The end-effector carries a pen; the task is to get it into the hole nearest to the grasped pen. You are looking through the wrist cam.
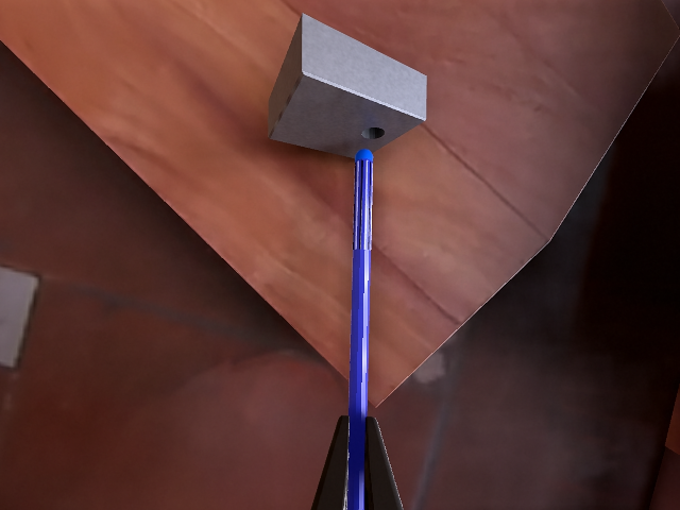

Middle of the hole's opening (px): (373, 133)
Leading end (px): (364, 152)
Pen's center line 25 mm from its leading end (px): (362, 217)
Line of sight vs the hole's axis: 64°
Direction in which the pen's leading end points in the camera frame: [0.03, -1.00, 0.07]
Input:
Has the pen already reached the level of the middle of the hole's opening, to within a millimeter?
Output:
No
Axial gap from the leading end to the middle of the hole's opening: 4.6 mm
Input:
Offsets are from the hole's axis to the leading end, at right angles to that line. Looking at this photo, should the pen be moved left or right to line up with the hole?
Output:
It should be moved right.
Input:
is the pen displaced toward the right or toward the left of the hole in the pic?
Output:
toward the left
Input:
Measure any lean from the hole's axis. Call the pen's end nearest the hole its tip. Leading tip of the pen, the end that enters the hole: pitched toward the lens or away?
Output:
Away
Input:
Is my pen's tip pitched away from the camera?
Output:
Yes.
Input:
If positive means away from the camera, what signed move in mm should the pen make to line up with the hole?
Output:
-4.8 mm
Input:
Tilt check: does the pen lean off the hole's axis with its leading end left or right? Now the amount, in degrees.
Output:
Right, 1°
